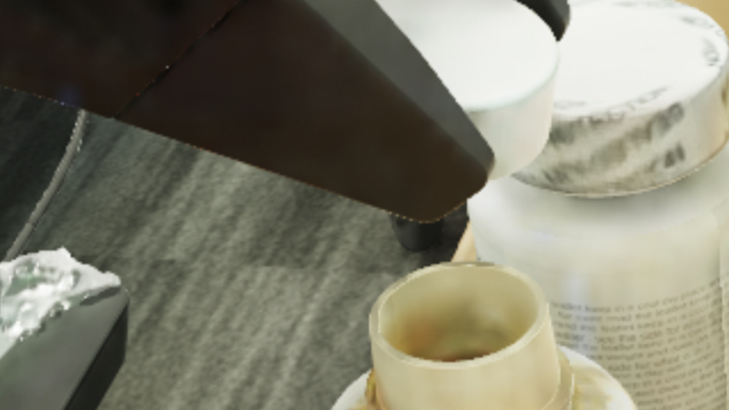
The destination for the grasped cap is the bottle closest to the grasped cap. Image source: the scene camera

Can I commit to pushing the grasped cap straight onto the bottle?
Not yet. Swing the grasped cap's tail end 14° to the left and 5° further from the camera, pivoting on its bottom. Then guide it straight on.
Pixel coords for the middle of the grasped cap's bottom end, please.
[428, 116]
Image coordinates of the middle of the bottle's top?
[457, 311]
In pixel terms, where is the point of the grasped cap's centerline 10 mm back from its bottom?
[439, 43]
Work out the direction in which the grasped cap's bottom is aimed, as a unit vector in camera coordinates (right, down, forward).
[-0.04, 0.79, 0.62]
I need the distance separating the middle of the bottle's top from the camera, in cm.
23.9 cm
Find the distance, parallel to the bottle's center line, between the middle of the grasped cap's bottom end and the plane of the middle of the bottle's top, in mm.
28.0 mm
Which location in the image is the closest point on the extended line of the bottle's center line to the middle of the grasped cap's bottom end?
[429, 115]
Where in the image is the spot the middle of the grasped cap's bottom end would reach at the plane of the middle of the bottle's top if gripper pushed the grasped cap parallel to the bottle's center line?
[456, 313]
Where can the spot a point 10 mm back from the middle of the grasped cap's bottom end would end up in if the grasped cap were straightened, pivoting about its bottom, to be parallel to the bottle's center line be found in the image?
[417, 40]
